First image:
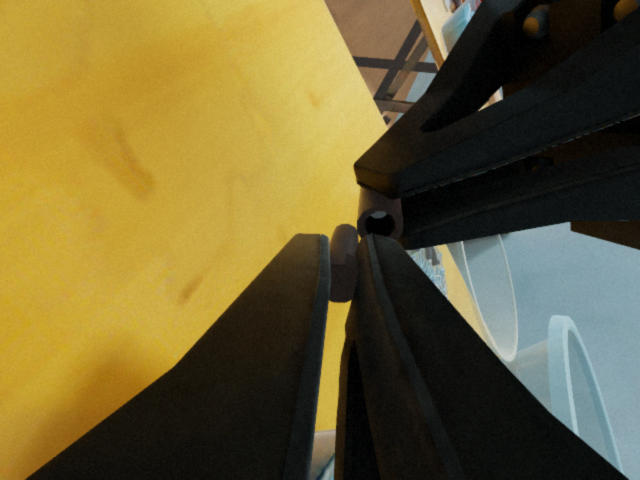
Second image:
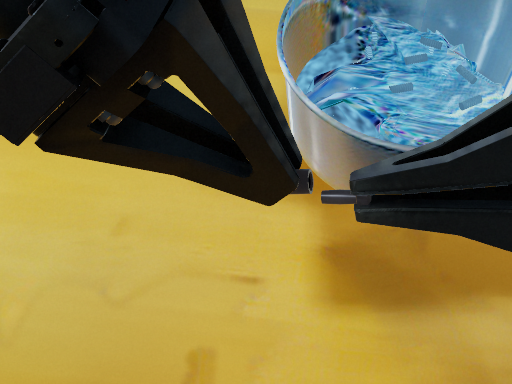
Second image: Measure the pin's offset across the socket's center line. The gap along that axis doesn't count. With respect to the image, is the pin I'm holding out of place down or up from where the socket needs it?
down
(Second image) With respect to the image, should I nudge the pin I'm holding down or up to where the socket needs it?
up
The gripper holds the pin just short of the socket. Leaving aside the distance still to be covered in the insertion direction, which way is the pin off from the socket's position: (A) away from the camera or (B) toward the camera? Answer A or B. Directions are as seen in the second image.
A
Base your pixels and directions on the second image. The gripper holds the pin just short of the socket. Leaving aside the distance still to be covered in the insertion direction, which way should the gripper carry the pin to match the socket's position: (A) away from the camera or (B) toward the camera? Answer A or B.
B
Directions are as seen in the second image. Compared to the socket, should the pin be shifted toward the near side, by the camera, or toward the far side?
Toward the near side, 2.4 mm.
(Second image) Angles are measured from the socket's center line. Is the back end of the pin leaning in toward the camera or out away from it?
toward
